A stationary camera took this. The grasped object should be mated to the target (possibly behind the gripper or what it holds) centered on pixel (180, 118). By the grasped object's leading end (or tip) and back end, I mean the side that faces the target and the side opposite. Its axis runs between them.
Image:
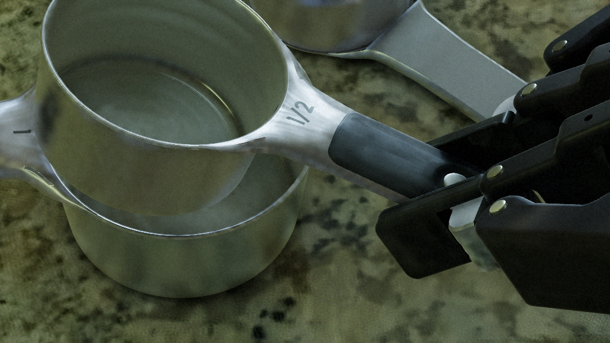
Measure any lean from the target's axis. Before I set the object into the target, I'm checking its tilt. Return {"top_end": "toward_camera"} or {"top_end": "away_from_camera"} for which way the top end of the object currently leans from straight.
{"top_end": "away_from_camera"}
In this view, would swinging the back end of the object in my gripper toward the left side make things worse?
No
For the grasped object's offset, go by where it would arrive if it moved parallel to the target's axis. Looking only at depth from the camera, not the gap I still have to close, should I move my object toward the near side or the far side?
Toward the far side.
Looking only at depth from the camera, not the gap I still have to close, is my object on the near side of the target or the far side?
It's on the near side.
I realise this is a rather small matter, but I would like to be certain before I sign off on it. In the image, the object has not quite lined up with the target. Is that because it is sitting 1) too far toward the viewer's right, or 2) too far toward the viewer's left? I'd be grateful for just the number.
2
